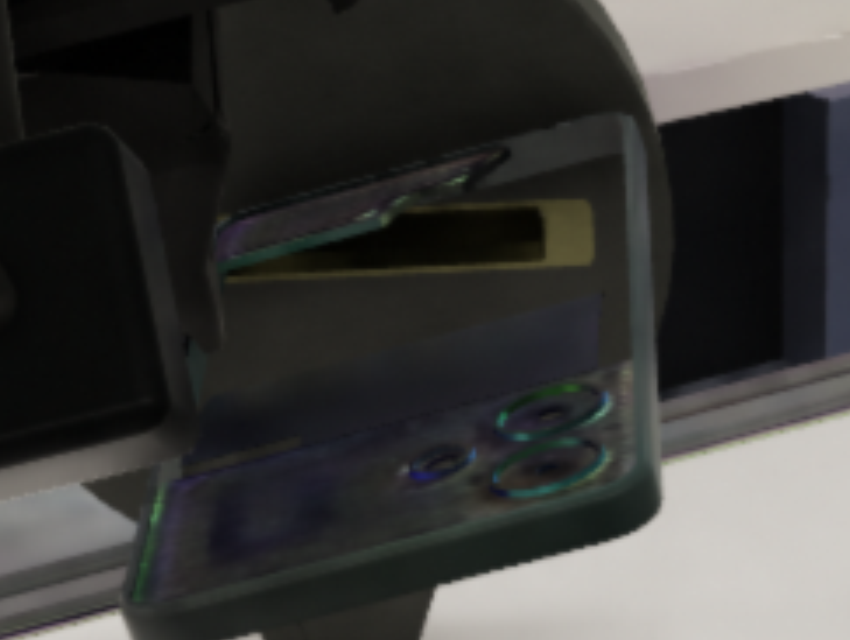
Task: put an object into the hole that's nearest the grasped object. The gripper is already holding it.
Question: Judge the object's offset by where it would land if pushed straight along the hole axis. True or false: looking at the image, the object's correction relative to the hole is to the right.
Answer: False
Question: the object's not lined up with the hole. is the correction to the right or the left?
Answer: to the left
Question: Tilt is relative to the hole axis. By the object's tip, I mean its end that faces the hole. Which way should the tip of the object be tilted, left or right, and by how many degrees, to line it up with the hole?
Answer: Left, 3 degrees
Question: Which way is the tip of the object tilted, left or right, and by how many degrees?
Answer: Right, 3 degrees
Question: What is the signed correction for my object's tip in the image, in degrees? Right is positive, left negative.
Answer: -3°
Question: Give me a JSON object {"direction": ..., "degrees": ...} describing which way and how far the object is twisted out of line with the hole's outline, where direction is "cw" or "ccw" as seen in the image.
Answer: {"direction": "ccw", "degrees": 14}
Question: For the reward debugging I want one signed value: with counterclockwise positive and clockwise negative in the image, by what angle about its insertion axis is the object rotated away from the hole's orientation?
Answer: 14°
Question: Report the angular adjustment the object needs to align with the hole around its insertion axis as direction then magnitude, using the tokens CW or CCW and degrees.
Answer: CW 14
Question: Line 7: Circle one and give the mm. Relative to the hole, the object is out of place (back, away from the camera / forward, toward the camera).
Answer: Forward, toward the camera, 12.8 mm
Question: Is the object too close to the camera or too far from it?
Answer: Too close
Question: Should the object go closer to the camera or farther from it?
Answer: Farther
